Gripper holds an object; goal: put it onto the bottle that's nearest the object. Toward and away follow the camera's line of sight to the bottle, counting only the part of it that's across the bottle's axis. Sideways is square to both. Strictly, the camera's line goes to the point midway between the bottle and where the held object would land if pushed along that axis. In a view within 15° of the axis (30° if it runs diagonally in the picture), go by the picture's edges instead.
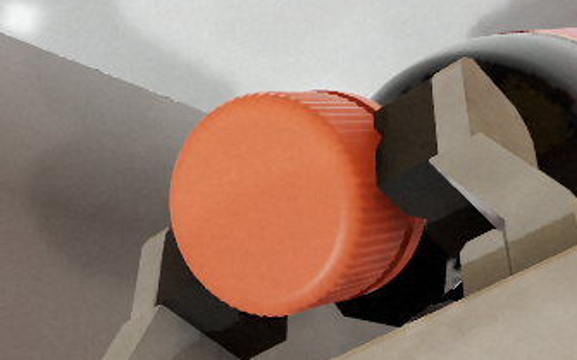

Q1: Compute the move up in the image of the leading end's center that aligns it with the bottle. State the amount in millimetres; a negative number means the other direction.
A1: -10.4
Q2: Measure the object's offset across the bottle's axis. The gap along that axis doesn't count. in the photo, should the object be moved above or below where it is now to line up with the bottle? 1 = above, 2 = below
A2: 2
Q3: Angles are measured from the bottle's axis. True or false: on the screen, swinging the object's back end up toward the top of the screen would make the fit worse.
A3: True
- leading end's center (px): (332, 195)
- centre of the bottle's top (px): (376, 250)
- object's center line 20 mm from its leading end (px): (261, 205)
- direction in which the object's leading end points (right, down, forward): [0.46, -0.06, 0.89]
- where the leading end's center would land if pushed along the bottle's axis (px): (363, 183)
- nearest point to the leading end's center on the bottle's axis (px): (346, 266)
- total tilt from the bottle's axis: 6°
